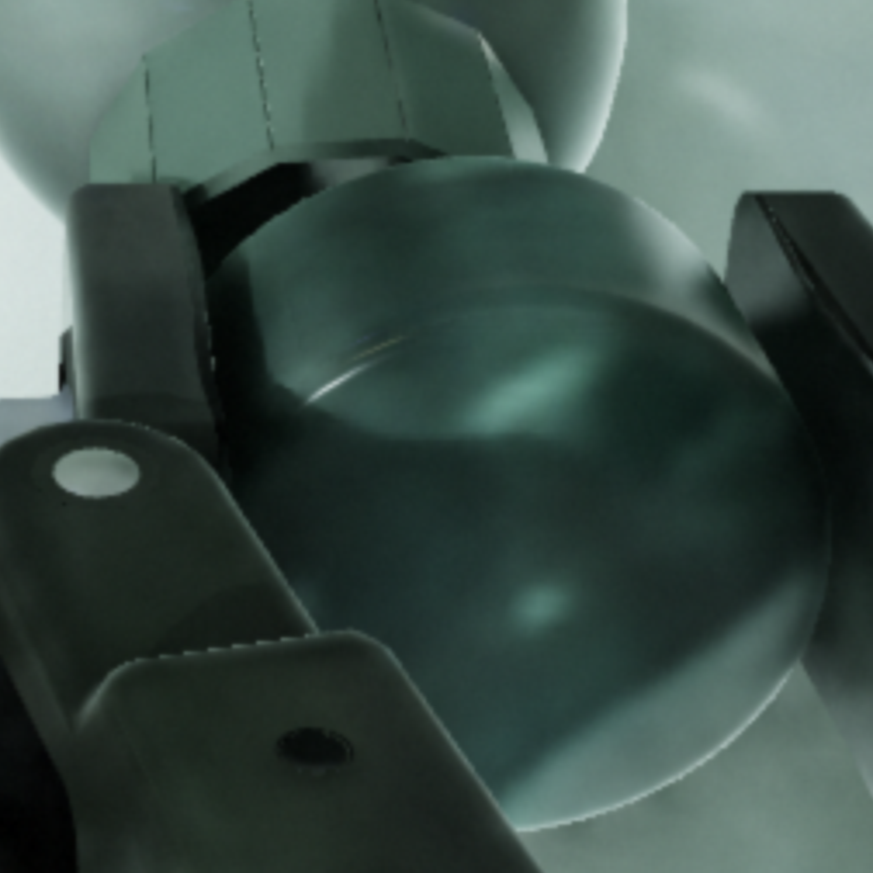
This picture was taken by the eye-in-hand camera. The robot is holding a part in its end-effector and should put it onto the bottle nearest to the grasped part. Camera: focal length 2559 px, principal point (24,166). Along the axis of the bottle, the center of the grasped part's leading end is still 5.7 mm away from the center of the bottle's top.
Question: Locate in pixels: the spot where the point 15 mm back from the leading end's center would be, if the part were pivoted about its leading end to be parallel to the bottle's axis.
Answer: (486,555)
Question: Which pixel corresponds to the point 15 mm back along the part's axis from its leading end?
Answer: (493,515)
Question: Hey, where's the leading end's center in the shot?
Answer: (449,398)
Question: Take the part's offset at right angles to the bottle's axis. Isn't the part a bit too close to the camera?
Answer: No
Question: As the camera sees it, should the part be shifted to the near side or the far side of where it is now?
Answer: the near side
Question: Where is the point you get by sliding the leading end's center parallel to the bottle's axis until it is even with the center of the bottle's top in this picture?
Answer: (436,344)
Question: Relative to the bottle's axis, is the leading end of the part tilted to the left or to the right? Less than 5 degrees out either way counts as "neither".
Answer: neither
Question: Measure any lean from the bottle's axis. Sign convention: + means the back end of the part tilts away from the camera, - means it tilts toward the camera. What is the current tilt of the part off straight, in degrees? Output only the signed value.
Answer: -11
